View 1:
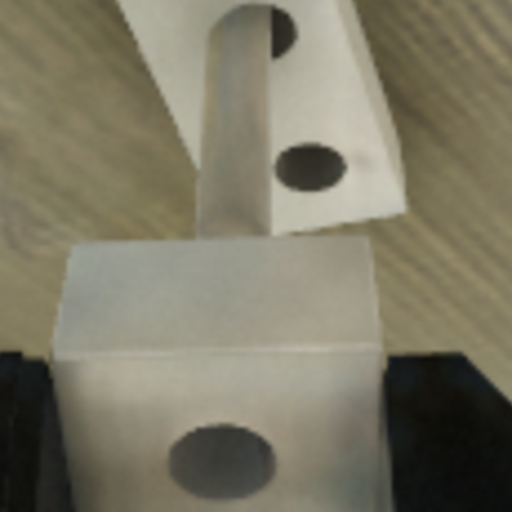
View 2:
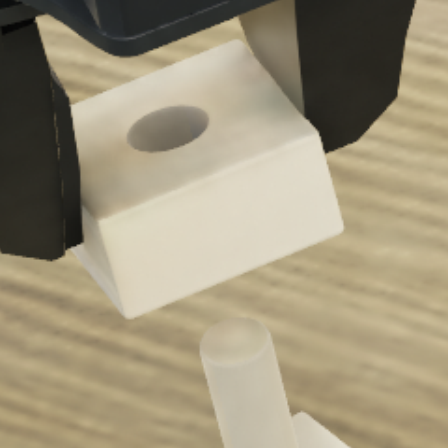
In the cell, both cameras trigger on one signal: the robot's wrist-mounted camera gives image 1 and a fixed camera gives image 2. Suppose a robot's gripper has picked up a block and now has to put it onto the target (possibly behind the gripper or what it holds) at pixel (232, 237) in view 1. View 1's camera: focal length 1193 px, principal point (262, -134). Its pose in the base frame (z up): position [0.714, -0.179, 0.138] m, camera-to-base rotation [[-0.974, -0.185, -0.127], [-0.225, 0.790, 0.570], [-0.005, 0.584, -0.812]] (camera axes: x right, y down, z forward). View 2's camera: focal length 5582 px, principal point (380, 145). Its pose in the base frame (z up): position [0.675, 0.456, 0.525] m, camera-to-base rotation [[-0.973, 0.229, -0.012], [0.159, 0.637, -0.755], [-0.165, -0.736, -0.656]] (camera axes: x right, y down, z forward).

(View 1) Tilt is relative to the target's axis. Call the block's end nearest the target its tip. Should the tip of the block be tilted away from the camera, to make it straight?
No
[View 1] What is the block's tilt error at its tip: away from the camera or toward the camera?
The tip is off by 11° away from the camera.
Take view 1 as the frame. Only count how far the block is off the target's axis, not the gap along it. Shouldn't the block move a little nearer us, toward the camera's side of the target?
No
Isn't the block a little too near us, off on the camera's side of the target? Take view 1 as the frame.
Yes
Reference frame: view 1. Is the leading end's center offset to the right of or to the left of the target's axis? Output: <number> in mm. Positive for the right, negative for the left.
-0.3
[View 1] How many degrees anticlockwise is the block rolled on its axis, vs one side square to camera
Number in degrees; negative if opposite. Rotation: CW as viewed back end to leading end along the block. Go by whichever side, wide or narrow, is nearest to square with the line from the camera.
4
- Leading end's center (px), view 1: (226, 340)
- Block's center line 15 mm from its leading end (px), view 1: (223, 464)
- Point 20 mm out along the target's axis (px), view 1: (227, 395)
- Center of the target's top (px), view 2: (233, 339)
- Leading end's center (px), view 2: (197, 228)
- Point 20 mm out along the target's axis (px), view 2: (204, 224)
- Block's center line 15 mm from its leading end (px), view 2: (168, 127)
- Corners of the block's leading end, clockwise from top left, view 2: (49, 224), (266, 135), (349, 232), (125, 325)
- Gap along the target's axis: 16.2 mm
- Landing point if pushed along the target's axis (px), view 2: (221, 321)
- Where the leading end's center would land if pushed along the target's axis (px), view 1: (230, 215)
